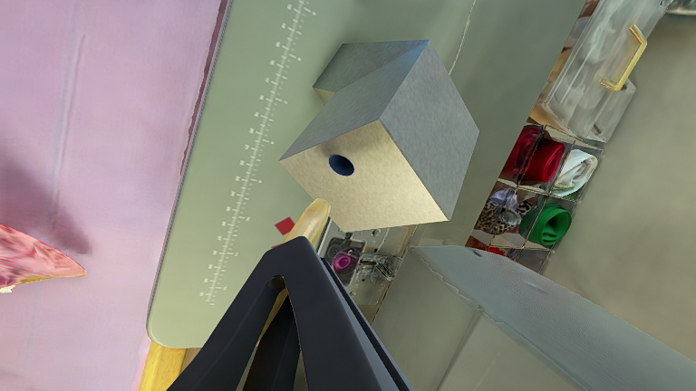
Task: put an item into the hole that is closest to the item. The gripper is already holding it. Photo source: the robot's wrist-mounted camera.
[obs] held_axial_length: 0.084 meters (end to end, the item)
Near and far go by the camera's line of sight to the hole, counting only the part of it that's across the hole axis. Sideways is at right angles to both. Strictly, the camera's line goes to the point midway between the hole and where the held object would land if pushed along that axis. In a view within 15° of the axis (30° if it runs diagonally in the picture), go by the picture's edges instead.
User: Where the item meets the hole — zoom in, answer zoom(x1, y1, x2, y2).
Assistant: zoom(300, 140, 430, 270)
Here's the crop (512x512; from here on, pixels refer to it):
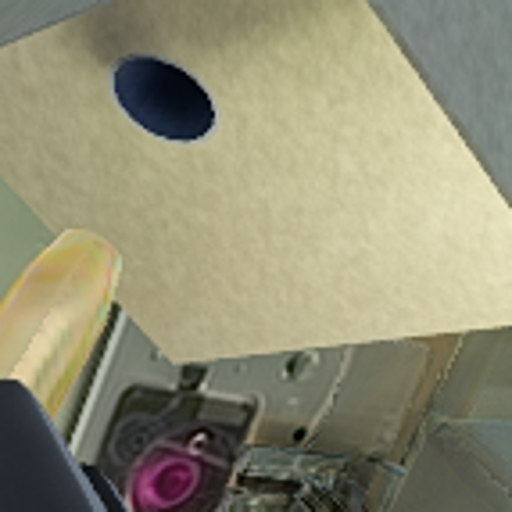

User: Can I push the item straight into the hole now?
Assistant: Not yet. Tilt the item's back end 3° towards the camera, pivoting on its leading end. Shift the item 2.0 mm left and 4.3 mm towards the camera. Then push it straight in.
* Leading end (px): (96, 243)
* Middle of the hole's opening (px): (163, 100)
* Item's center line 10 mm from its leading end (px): (43, 330)
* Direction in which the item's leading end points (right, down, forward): [0.42, -0.74, 0.53]
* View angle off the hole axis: 51°
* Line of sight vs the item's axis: 61°

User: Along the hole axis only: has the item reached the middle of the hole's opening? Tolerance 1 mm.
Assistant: No
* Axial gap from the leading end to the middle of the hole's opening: 14.6 mm
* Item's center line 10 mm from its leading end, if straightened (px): (42, 327)
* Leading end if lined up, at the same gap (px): (91, 209)
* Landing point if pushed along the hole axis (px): (165, 135)
